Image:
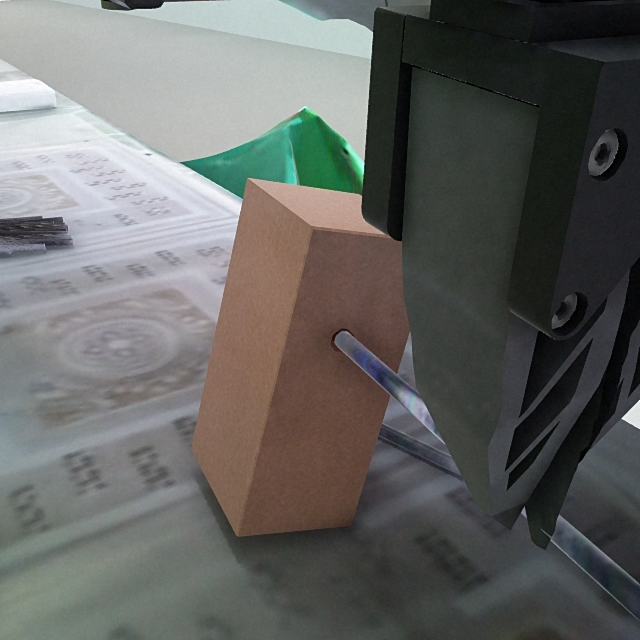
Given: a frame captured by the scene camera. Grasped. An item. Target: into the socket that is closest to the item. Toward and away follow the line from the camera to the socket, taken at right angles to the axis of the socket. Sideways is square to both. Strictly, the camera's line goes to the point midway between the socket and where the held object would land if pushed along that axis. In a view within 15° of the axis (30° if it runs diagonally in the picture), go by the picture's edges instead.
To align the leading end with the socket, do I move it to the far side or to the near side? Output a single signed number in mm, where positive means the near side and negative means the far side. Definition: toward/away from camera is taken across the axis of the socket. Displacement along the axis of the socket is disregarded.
-1.8
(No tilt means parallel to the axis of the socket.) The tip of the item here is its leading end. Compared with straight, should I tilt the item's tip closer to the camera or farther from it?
Farther from the camera.
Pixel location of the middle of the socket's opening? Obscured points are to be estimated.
(342, 340)
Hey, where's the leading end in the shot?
(342, 338)
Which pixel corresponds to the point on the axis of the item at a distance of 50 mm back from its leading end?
(462, 446)
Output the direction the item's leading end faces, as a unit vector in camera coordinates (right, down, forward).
[-0.50, -0.44, 0.75]
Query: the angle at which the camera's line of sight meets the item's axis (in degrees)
44°
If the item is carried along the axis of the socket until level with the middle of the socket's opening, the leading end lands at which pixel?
(339, 336)
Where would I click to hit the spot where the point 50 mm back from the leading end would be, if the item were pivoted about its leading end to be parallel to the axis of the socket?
(448, 441)
